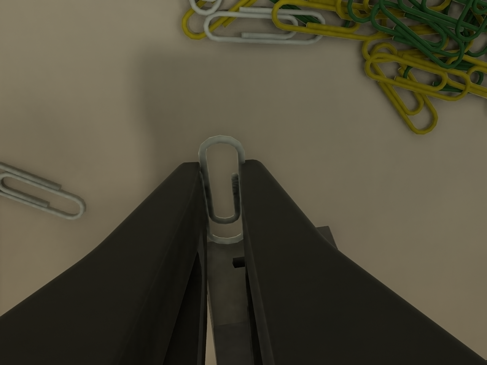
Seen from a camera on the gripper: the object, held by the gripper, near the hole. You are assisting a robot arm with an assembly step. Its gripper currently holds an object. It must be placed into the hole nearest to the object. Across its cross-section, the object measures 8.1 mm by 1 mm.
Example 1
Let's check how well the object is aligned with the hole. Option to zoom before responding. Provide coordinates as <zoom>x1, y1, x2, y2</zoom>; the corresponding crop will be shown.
<zoom>100, 40, 350, 290</zoom>
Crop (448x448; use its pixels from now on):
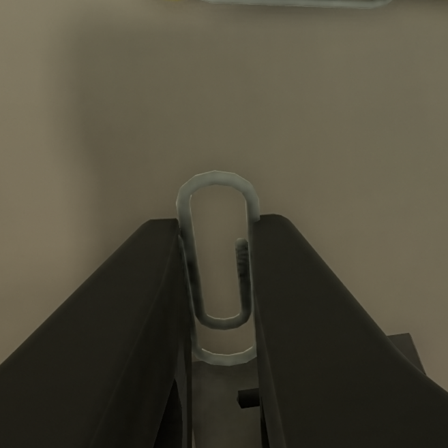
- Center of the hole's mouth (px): (279, 394)
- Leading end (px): (229, 363)
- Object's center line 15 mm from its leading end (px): (219, 278)
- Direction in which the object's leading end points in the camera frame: [0.04, 0.62, 0.79]
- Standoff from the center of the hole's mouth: 0.60 cm
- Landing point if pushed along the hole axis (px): (231, 399)
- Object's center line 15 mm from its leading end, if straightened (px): (222, 259)

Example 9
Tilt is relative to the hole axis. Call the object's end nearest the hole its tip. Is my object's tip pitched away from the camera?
Yes.

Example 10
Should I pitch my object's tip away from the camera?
No.

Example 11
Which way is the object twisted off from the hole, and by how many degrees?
Clockwise, 7.3°

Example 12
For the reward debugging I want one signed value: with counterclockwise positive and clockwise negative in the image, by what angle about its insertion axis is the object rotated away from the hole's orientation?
-7.3°

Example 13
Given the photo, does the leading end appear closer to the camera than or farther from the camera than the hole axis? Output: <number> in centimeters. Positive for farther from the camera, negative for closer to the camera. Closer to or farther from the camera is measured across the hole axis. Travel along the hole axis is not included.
-0.05

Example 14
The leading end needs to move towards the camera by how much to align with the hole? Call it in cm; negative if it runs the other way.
-0.05

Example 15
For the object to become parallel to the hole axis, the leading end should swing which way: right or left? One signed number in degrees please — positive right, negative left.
-1.1
